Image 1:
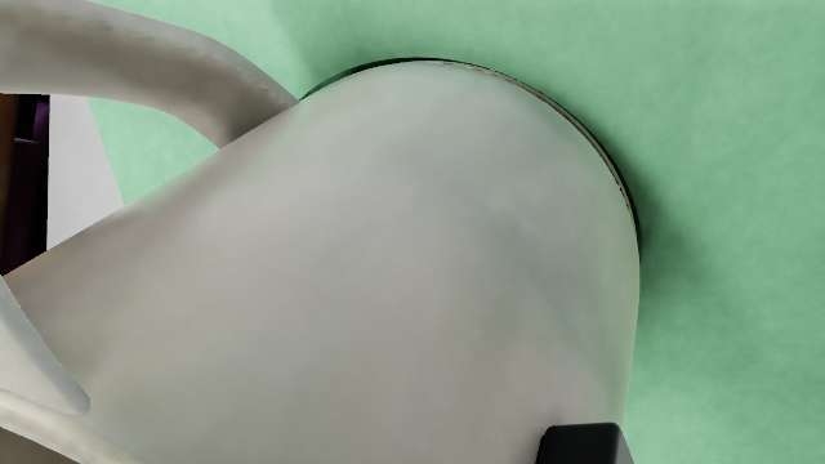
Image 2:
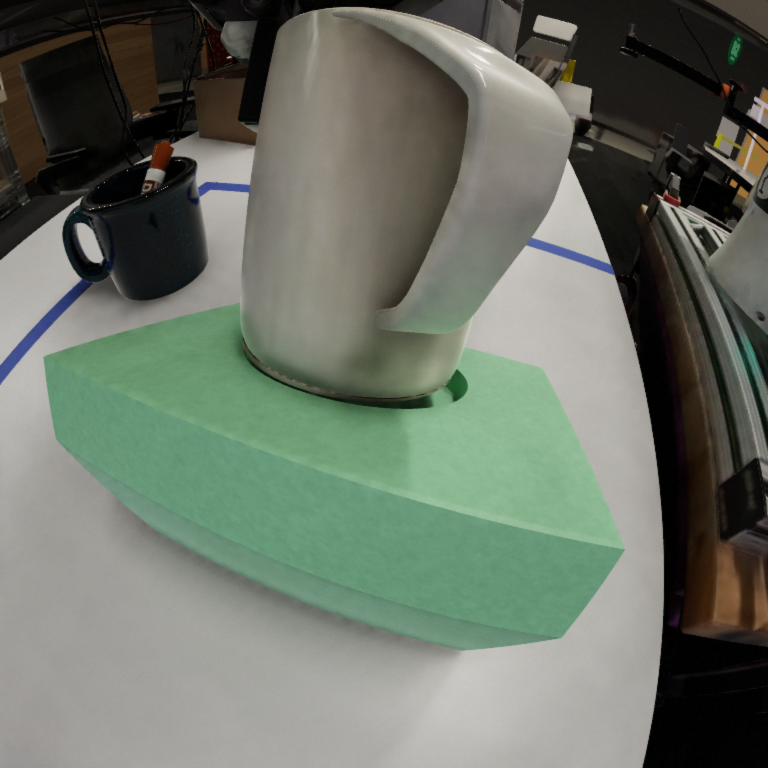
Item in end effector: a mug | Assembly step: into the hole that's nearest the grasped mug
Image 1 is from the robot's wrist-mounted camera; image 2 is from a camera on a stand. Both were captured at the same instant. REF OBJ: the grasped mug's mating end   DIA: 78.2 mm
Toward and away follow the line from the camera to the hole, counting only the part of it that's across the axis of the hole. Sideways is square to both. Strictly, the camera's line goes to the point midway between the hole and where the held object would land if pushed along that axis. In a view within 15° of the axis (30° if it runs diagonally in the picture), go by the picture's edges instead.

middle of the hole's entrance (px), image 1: (438, 244)
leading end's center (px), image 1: (444, 244)
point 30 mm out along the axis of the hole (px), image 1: (392, 336)
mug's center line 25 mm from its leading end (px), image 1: (401, 308)
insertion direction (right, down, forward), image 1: [0.30, -0.54, 0.79]
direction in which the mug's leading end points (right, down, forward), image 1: [0.34, -0.44, 0.83]
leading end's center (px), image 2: (349, 347)
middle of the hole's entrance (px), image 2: (358, 358)
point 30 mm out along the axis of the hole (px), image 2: (372, 278)
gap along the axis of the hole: 5 mm
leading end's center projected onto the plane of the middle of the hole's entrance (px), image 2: (347, 359)
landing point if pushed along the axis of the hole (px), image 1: (450, 232)
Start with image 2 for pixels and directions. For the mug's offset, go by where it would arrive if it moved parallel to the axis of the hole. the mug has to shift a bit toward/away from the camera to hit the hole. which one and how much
away, 3 mm
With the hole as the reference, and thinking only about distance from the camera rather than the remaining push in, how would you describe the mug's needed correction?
Further from the camera
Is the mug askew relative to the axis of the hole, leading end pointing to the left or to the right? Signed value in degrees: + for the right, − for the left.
0
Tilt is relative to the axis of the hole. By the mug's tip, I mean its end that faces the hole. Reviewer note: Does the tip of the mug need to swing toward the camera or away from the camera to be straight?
The tip needs to swing 7° toward the camera.
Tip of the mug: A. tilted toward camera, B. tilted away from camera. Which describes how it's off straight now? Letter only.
B
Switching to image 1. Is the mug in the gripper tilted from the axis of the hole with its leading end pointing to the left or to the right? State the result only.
right
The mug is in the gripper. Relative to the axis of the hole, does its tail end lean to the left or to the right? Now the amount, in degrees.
4° left
